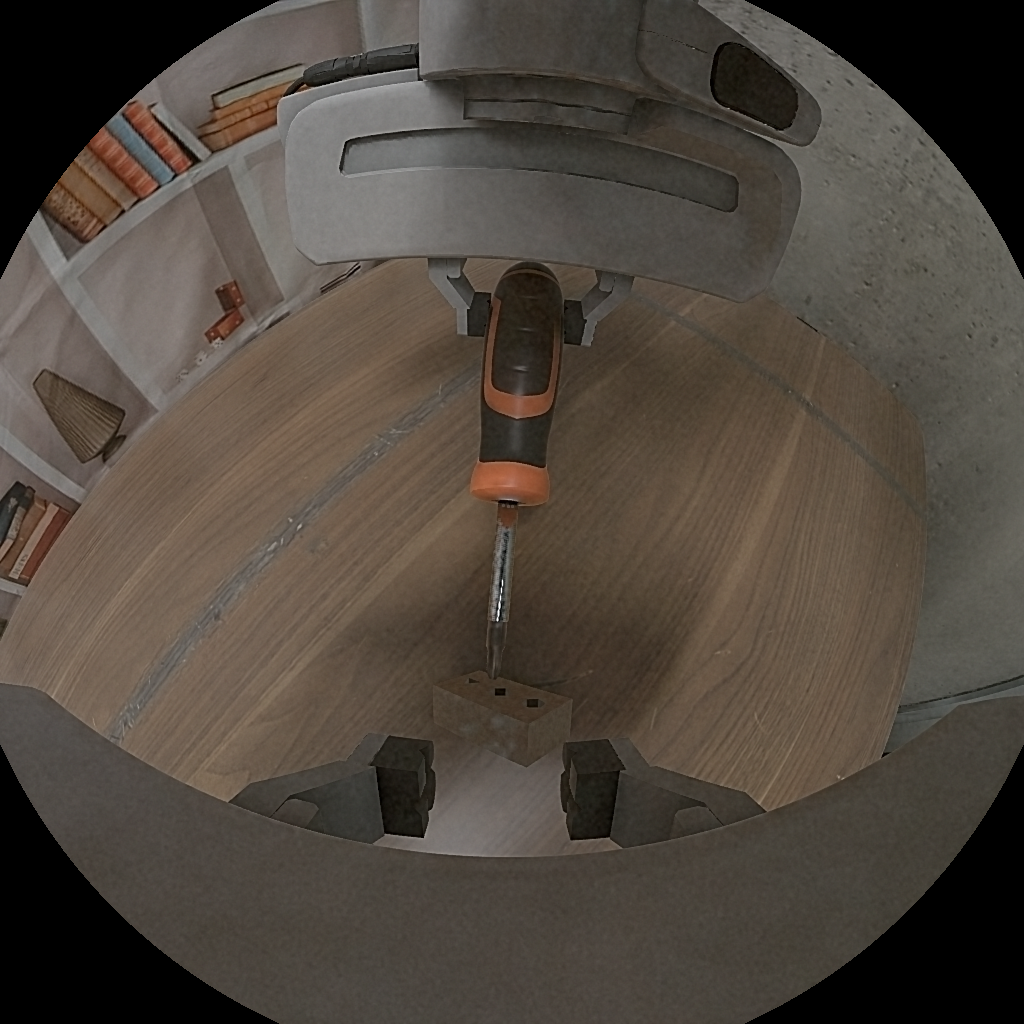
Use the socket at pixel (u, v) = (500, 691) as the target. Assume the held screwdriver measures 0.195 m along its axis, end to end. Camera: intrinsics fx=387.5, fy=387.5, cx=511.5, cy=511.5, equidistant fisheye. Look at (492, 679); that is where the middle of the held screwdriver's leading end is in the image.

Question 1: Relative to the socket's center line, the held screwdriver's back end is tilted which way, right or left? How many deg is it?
4 deg right
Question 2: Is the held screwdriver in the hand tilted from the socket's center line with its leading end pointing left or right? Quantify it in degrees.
4 deg left
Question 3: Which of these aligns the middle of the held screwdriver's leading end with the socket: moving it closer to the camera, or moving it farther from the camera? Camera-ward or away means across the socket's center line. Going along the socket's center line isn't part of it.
Farther
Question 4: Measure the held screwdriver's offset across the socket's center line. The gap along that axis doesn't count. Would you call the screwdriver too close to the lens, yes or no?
Yes
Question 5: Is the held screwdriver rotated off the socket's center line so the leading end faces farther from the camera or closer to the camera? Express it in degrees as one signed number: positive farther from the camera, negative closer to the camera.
-5
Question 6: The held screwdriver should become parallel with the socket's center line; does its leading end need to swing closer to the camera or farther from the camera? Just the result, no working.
Farther
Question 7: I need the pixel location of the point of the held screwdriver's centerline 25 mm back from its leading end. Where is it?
(497, 618)
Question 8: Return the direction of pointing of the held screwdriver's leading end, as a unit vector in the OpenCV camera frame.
[-0.09, 0.98, -0.16]
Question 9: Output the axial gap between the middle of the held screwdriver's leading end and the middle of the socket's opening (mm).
8.1
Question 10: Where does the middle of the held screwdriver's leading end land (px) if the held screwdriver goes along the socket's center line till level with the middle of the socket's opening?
(492, 697)
